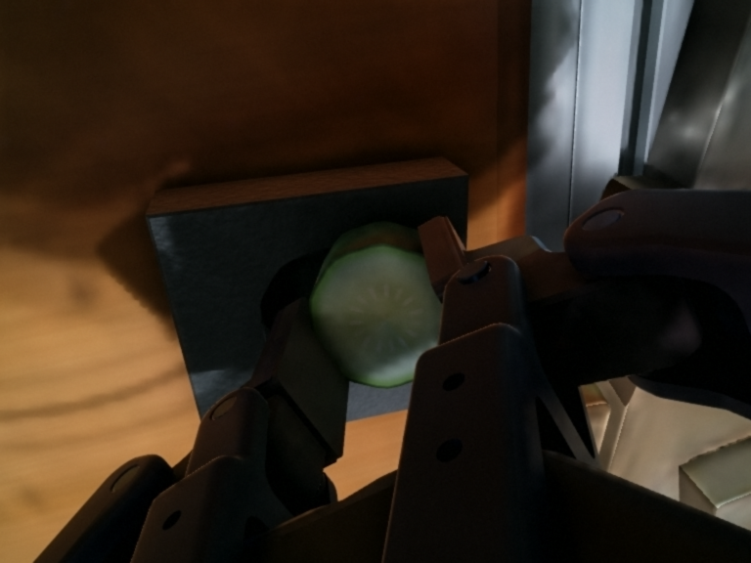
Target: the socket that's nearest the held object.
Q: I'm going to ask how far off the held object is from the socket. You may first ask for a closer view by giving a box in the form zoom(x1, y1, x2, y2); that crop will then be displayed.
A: zoom(230, 50, 640, 460)
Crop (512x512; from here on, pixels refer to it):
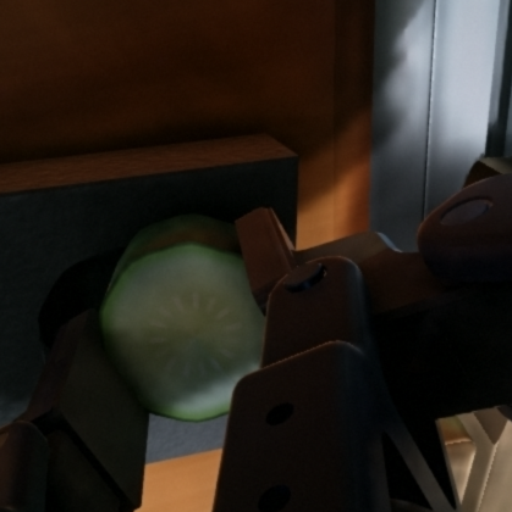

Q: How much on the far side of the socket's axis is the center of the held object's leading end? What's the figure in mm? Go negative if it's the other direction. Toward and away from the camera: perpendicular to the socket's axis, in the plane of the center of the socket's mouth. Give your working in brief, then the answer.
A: Leading end at [195, 297], socket at [128, 330]
Gap along the axis ≈ 6.7 mm
Pushed straight in, it lands at [187, 283]
Its miss has a component of 19.1 px nearer to the camera
Scale that way ≈ 3.91 px/mm
Offset = 19.1 / 3.91 = 4.9 mm
Answer: -4.9

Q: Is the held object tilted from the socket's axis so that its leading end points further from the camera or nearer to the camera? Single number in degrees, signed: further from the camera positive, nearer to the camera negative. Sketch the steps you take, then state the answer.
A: Leading end at [195, 297]
10 mm back along its center line: [195, 315]
If it were straight, that would be at [208, 320]
The difference has a component of 8.6 px nearer to the camera
At about 4.28 px/mm, that's 8.6 / 4.28 = 2.0 mm
Its tail end leans asin(2.0 / 10) = 12° that way, so its leading end points further from the camera
Answer: 12

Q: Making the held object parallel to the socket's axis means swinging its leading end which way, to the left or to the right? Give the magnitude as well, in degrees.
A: 12° left

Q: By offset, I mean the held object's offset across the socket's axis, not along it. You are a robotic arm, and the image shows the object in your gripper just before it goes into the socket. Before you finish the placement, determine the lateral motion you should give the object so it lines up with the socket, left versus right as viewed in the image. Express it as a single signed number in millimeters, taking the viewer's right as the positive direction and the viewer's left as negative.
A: -16.0 mm

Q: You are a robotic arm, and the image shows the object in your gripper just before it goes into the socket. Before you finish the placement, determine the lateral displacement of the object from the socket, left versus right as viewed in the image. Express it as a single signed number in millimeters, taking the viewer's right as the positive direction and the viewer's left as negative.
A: +16.0 mm

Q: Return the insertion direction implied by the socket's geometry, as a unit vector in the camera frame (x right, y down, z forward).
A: [-0.24, -0.44, 0.86]

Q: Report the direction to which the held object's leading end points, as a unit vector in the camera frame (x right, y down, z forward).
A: [0.03, -0.35, 0.94]

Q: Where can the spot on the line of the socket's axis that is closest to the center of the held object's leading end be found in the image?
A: [134, 345]

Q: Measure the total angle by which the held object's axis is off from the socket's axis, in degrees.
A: 17
